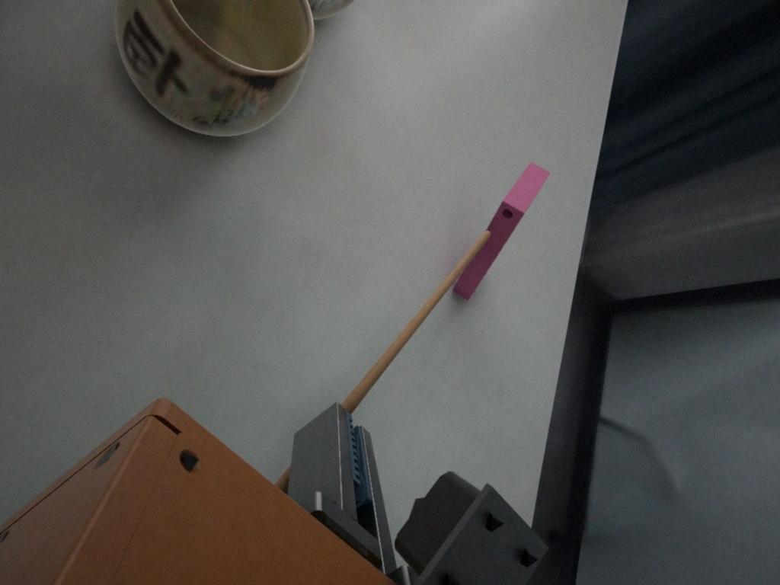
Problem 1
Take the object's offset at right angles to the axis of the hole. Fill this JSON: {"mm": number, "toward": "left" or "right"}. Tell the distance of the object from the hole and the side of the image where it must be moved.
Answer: {"mm": 2.6, "toward": "right"}

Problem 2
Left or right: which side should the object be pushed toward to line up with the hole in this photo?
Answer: right

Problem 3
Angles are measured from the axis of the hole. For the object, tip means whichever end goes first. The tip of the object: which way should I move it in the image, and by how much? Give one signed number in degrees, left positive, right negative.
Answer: 3°

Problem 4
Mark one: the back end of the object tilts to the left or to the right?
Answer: left

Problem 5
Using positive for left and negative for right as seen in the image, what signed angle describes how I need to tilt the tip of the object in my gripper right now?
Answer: 3°

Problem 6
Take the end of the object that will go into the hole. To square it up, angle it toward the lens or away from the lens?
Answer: Away from the lens

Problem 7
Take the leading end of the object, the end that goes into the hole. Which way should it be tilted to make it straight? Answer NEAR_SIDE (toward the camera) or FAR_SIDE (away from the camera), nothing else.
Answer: FAR_SIDE

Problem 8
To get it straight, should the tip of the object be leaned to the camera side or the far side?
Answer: Lean it 12° to the far side.

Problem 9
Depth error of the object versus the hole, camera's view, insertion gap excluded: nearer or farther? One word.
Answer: farther

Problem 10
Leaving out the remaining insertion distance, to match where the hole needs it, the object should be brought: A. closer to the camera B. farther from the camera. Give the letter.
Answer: A

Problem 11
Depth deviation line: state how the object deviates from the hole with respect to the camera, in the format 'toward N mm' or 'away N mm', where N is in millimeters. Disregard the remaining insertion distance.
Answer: away 3.0 mm
